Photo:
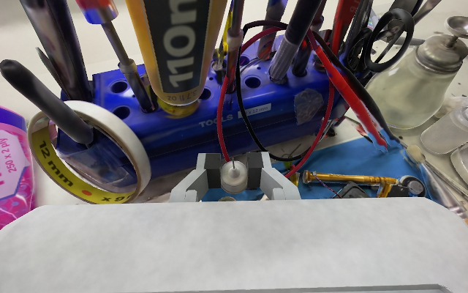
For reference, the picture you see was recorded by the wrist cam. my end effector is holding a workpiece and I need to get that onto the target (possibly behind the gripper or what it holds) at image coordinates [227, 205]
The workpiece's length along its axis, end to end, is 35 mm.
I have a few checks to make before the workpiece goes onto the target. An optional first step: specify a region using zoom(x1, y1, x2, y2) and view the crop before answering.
zoom(200, 140, 300, 240)
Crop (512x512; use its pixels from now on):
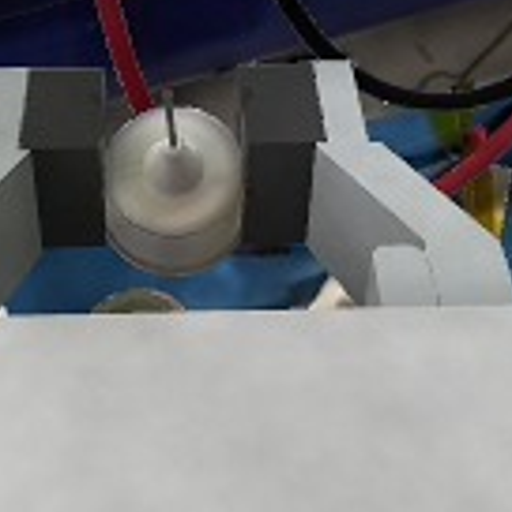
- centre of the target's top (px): x=137, y=332
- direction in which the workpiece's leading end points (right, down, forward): [0.00, 0.49, 0.87]
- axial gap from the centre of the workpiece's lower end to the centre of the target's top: 32.1 mm

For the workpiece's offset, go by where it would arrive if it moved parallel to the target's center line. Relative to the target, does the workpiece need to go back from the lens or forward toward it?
Forward toward the lens, 8.1 mm.

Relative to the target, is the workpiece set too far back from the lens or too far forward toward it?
Too far back from the lens, 8.1 mm.
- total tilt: 0°
